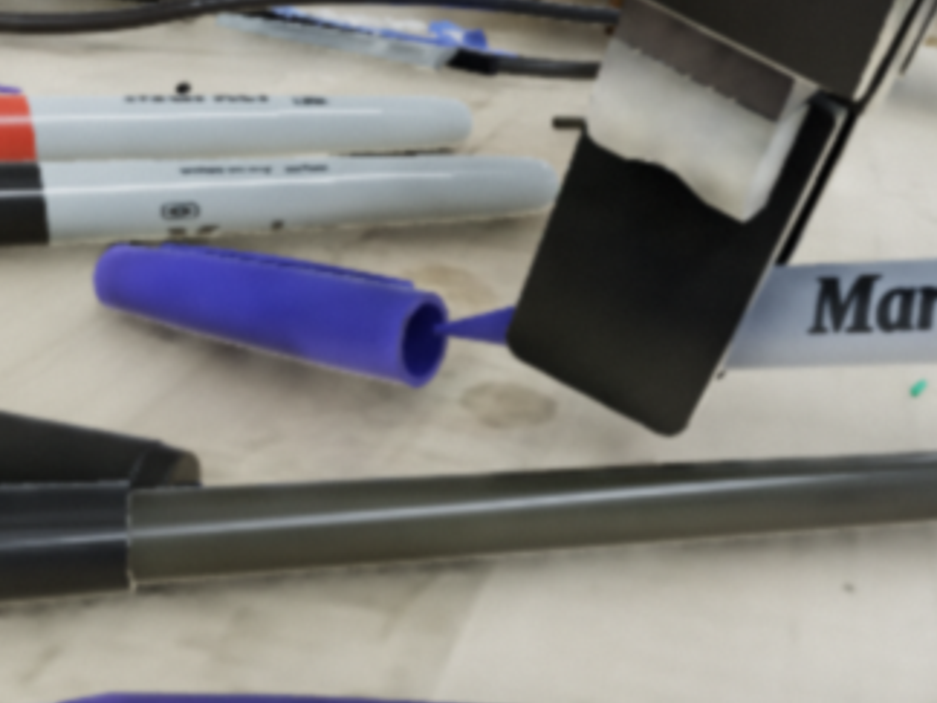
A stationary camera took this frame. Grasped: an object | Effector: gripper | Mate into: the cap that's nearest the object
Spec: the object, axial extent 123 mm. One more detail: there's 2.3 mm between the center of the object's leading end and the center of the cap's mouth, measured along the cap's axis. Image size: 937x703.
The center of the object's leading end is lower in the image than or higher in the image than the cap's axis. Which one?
Higher

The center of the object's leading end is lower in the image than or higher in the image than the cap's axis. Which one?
Higher

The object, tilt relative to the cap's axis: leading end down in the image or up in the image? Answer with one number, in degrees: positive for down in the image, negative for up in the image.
11.8

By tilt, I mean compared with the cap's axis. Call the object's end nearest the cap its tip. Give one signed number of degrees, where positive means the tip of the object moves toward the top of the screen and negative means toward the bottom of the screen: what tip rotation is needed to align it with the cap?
11.8

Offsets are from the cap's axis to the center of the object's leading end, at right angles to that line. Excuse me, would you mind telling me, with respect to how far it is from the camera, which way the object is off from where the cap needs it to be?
Too near the camera

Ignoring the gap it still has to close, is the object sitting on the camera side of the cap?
Yes
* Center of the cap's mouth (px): [423, 340]
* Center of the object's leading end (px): [434, 330]
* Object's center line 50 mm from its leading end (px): [855, 314]
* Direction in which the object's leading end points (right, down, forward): [-0.94, 0.02, 0.33]
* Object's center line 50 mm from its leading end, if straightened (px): [847, 413]
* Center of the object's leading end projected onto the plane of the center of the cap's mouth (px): [418, 326]
